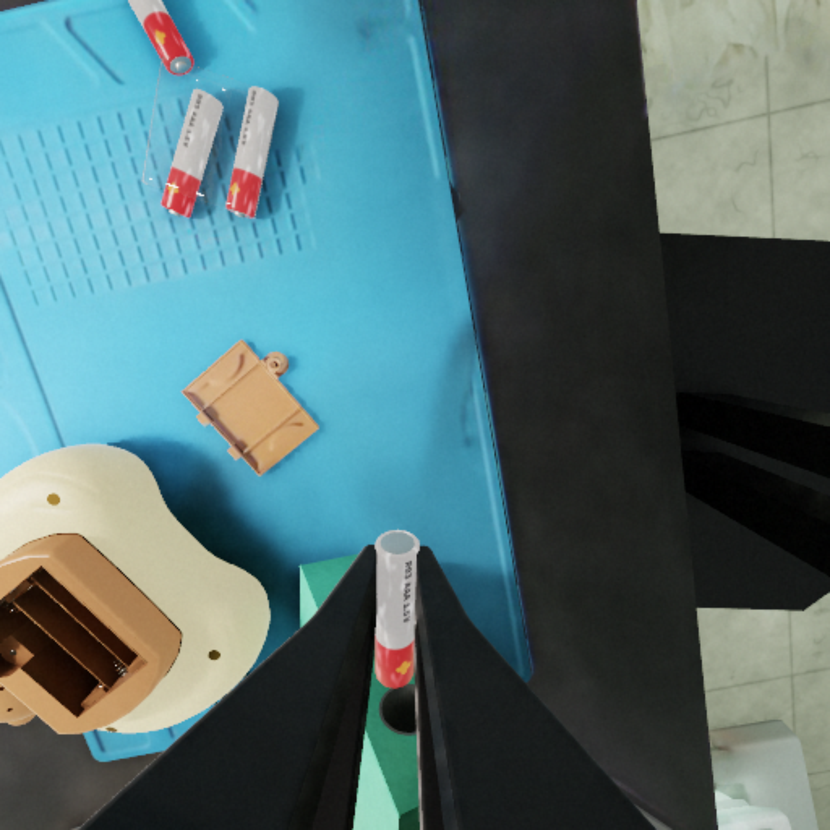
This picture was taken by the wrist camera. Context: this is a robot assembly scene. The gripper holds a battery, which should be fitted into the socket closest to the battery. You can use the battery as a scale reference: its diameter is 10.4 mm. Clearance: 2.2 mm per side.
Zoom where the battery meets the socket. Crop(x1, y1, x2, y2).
crop(240, 500, 510, 770)
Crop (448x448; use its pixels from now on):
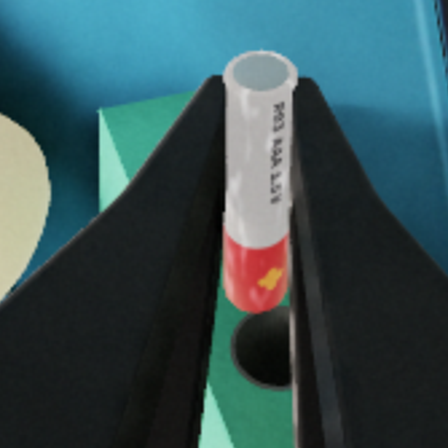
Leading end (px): (255, 288)
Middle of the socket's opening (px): (278, 345)
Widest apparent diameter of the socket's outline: 88 px
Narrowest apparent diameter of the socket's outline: 76 px
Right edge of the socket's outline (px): (323, 346)
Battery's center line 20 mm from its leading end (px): (257, 197)
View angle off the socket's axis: 44.2°
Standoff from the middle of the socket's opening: 1.06 cm
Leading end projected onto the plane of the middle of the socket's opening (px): (254, 342)
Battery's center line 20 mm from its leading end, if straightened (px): (259, 180)
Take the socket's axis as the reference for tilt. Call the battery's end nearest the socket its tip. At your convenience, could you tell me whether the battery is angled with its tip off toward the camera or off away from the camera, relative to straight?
Away
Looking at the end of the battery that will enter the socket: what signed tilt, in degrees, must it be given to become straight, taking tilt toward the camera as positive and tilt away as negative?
10.7°
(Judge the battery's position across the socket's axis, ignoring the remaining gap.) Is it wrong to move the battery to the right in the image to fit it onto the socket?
No
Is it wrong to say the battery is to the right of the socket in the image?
Yes
